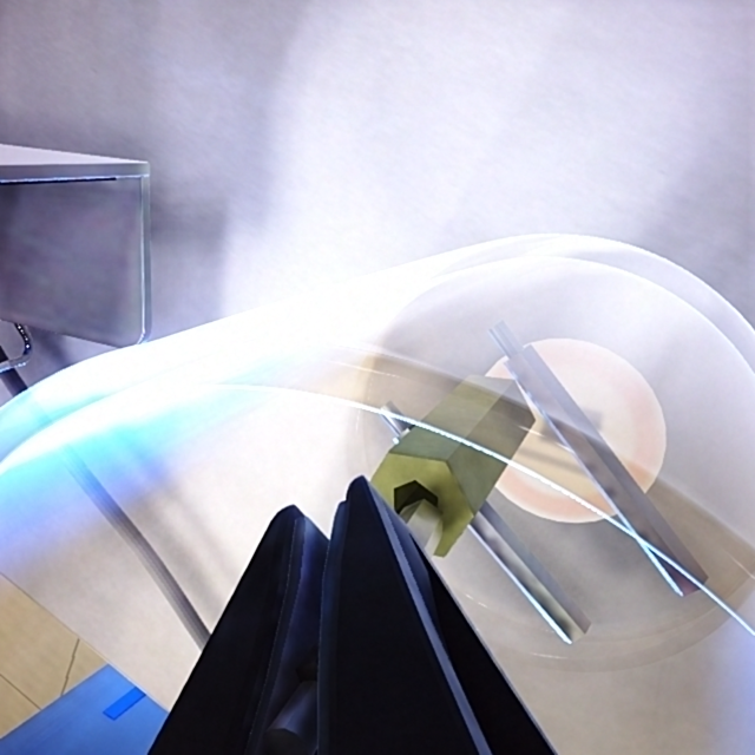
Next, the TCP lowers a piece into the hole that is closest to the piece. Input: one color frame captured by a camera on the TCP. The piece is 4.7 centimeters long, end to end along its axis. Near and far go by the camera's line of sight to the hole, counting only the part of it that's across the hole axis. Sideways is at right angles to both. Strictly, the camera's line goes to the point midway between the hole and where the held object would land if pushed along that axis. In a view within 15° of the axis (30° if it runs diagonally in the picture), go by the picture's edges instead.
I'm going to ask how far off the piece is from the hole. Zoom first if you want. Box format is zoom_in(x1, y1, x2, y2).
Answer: zoom_in(370, 470, 500, 600)
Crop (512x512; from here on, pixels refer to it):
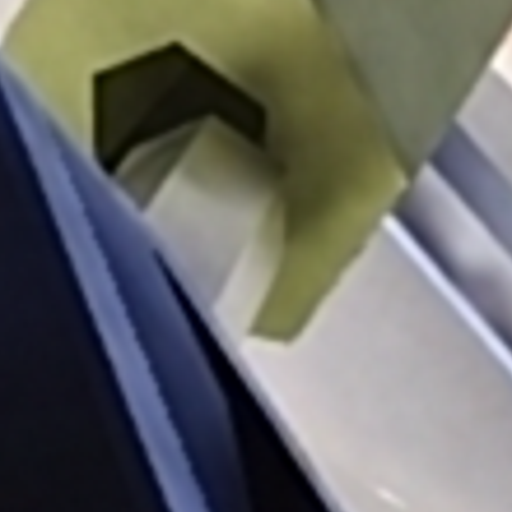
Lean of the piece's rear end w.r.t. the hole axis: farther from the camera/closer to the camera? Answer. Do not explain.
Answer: Closer
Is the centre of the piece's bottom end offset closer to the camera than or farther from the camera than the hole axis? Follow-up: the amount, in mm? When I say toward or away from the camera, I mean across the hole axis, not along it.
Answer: Farther, 0.2 mm
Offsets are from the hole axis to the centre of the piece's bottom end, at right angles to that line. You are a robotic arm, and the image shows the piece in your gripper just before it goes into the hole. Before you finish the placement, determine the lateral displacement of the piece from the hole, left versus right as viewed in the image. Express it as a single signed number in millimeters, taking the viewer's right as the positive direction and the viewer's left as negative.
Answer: +1.9 mm
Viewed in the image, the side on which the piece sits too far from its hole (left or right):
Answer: Right
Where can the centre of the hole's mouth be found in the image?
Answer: (178, 141)
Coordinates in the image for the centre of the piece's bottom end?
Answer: (208, 201)
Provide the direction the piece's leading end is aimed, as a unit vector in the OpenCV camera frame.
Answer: [0.23, -0.09, 0.97]
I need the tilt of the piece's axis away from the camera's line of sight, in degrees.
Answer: 19°
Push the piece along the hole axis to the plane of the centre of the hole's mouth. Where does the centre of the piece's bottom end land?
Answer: (221, 184)
